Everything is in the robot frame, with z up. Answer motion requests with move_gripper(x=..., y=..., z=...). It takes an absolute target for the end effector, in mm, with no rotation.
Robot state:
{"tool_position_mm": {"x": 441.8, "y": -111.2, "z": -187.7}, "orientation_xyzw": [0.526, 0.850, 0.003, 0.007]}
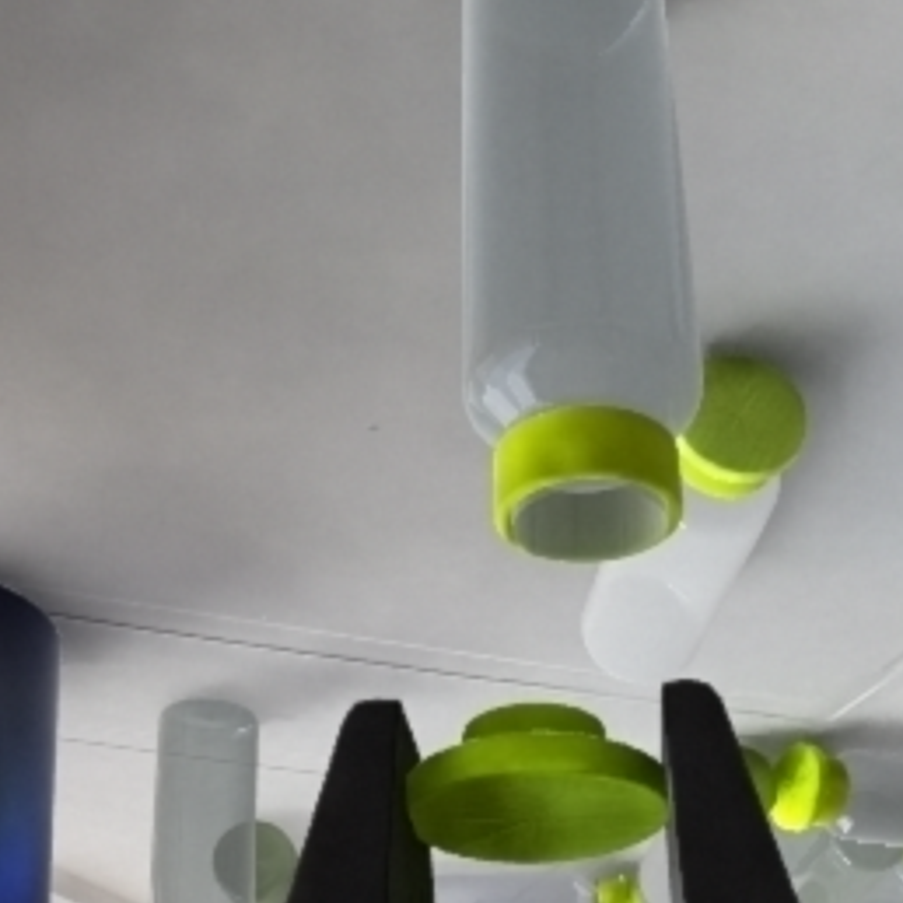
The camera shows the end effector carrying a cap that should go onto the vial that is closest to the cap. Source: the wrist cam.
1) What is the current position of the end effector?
{"x": 441.8, "y": -111.2, "z": -187.7}
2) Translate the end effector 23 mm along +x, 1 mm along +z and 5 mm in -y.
move_gripper(x=464.8, y=-116.2, z=-186.7)
